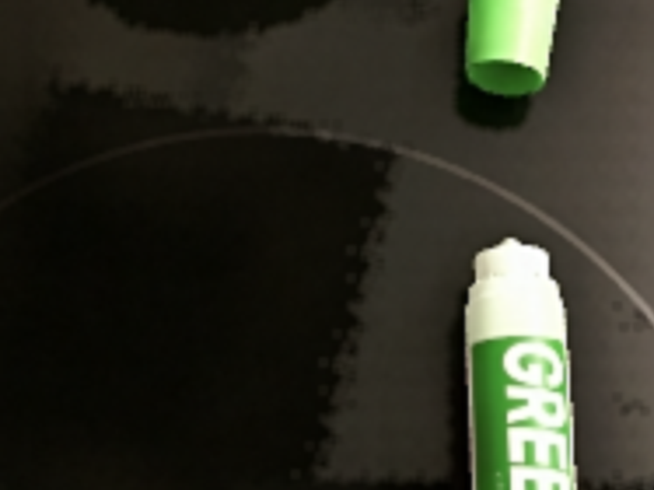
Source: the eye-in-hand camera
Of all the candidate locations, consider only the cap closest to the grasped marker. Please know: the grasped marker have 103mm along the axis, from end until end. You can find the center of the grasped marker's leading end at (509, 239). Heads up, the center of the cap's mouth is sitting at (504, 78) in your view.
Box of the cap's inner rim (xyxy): [468, 61, 541, 94]
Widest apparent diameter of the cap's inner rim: 73 px
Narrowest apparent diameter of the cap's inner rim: 32 px
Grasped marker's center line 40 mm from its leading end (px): (522, 453)
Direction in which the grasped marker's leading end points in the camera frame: [-0.02, -0.99, 0.14]
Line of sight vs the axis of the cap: 63.5°
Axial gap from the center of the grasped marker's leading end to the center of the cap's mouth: 35 mm
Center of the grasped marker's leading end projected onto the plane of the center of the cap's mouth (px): (527, 73)
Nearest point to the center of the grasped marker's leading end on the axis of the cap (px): (485, 241)
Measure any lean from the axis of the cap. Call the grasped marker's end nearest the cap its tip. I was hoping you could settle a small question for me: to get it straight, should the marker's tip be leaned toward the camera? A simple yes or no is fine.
Yes
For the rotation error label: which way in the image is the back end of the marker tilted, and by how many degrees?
Right, 9.8°
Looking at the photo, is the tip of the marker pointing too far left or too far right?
It's pointing too far left.
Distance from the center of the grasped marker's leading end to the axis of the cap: 6 mm
